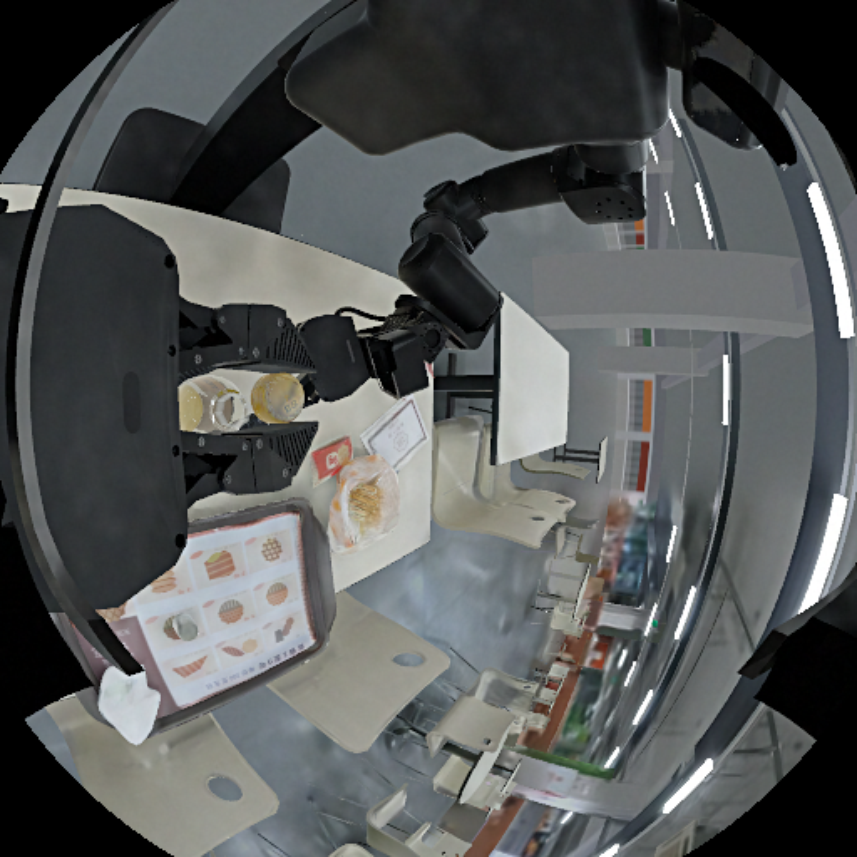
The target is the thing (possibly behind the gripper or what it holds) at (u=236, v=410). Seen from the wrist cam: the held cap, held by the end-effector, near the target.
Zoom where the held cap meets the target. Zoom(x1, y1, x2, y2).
zoom(190, 310, 360, 480)
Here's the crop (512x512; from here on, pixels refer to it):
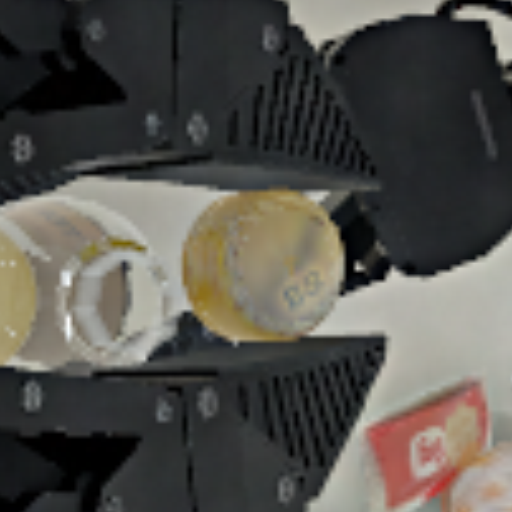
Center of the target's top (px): (138, 302)
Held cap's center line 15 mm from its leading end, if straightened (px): (280, 264)
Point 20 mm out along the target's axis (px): (174, 302)
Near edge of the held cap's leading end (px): (179, 268)
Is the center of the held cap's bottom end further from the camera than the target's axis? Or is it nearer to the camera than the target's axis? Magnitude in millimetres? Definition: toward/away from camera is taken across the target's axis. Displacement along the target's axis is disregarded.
Further, 5.5 mm
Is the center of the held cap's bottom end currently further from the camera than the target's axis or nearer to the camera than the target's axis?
Further
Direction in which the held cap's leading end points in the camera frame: [-0.85, -0.04, 0.52]
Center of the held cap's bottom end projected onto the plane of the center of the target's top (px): (157, 271)
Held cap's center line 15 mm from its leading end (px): (283, 265)
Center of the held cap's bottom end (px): (243, 266)
